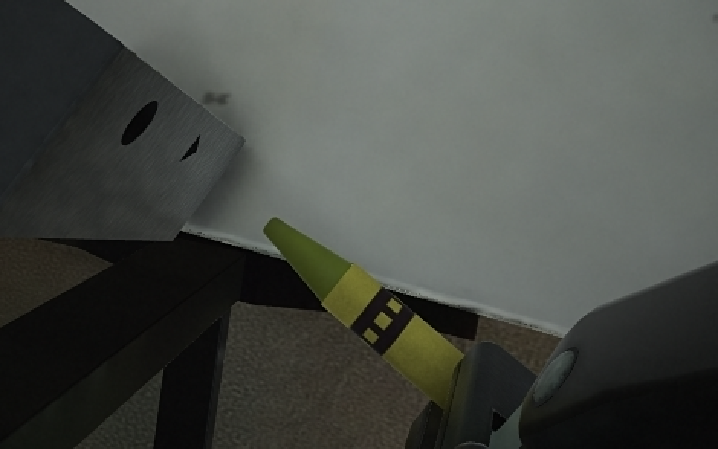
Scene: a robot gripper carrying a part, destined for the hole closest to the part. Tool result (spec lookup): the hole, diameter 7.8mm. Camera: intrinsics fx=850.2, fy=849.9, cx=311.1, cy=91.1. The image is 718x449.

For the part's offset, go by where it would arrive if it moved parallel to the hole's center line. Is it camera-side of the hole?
No.

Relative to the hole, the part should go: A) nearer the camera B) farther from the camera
A

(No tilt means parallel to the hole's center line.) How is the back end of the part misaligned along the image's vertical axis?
Tilted down

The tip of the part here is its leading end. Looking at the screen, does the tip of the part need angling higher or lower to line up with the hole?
Lower

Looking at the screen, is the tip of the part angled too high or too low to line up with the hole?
Too high
